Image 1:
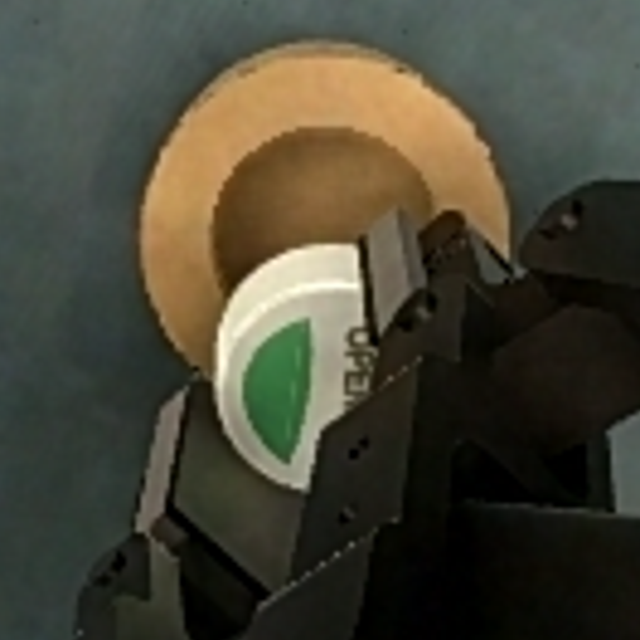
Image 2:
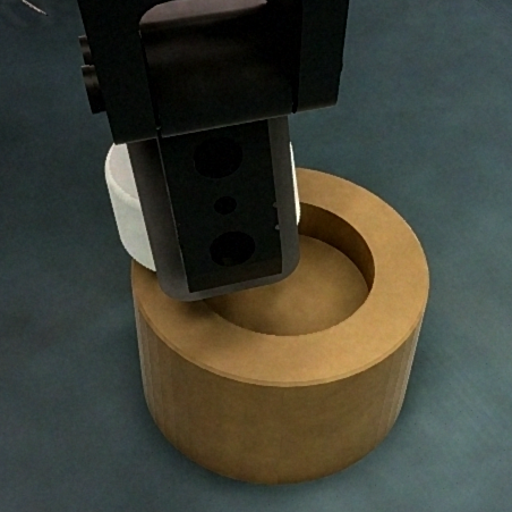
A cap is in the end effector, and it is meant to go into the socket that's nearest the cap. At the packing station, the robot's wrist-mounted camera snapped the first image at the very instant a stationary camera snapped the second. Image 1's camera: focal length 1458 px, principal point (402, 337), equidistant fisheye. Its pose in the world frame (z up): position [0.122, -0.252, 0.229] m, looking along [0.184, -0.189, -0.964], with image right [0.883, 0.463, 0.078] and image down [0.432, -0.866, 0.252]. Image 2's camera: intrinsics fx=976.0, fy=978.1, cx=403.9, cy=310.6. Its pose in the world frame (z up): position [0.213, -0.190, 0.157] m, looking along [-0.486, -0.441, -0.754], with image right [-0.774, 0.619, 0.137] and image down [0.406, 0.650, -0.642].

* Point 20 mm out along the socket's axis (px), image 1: (329, 271)
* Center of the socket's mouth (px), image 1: (325, 241)
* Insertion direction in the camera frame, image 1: [-0.08, -0.25, 0.96]
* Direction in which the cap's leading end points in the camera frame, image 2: [0.00, 0.69, 0.72]
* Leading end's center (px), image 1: (329, 350)
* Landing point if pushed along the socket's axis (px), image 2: (210, 234)
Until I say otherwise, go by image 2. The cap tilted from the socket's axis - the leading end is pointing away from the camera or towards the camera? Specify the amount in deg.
Towards, 4°
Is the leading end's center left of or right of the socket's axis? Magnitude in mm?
Left, 13 mm
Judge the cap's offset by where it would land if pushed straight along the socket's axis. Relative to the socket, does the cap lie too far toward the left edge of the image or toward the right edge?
It lies too far toward the left edge.
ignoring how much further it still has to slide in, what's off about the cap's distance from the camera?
it's too far
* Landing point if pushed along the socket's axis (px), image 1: (328, 342)
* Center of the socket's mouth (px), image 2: (283, 263)
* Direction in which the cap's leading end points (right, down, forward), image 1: [-0.07, -0.39, 0.92]
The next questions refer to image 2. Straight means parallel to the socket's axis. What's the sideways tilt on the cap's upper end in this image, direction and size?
Left, 7°
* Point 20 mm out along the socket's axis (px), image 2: (289, 178)
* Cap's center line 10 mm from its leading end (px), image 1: (331, 380)
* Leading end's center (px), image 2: (210, 217)
